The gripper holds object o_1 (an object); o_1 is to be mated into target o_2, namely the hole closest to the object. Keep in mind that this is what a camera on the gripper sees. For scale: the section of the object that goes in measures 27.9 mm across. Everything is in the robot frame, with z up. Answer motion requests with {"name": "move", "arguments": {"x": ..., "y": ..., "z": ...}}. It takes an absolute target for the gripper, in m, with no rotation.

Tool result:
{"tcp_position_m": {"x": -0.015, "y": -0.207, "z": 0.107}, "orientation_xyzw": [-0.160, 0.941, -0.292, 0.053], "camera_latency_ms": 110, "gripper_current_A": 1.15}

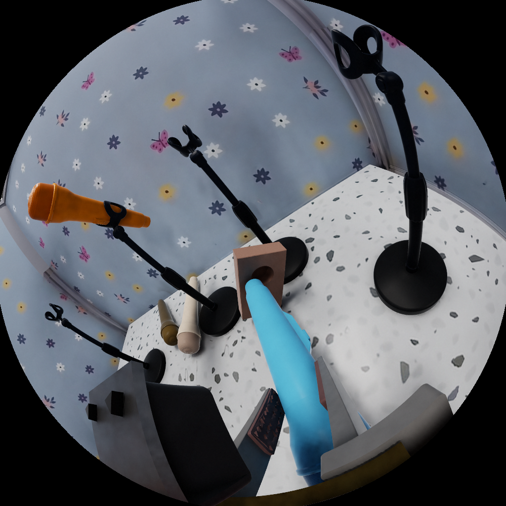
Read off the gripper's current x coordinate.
-0.015 m
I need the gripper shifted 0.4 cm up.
{"name": "move", "arguments": {"x": -0.015, "y": -0.207, "z": 0.111}}
